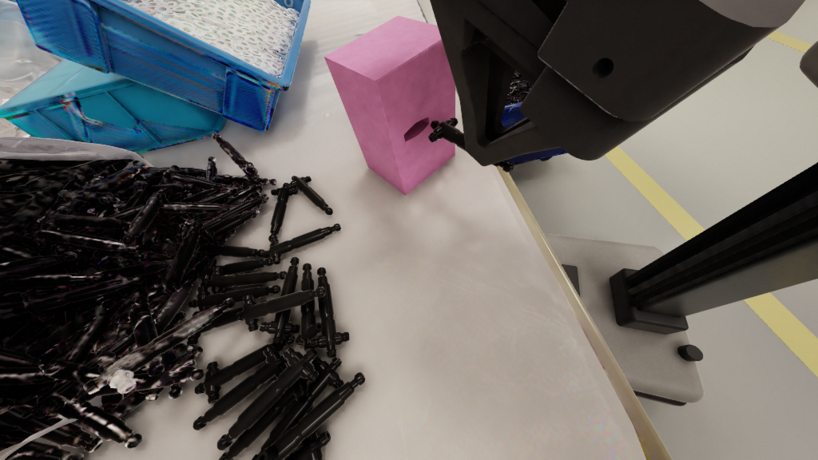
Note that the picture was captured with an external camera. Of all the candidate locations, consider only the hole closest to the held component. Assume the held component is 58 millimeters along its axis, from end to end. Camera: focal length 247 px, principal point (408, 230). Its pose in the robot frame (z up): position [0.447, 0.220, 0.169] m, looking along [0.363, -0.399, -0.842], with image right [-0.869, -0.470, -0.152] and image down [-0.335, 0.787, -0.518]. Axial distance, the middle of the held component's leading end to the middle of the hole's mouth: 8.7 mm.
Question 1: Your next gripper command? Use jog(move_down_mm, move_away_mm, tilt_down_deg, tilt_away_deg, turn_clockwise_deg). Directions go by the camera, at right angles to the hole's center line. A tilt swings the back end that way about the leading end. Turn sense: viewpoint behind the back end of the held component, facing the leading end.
jog(7.4, -1.7, -2, -1, 0)

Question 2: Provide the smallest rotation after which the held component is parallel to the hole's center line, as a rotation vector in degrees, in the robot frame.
[1, 2, 1]

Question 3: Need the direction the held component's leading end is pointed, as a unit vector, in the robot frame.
[0.94, -0.33, 0.03]

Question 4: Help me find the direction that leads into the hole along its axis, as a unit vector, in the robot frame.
[0.95, -0.32, 0.00]

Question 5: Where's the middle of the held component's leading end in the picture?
(433, 123)

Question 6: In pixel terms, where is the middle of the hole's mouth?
(416, 129)

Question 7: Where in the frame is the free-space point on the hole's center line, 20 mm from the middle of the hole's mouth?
(439, 141)

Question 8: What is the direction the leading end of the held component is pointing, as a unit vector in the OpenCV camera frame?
[-0.67, -0.59, 0.45]

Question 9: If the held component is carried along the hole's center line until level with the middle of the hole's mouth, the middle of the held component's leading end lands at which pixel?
(423, 118)

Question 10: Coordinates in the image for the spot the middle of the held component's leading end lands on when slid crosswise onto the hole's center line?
(426, 134)
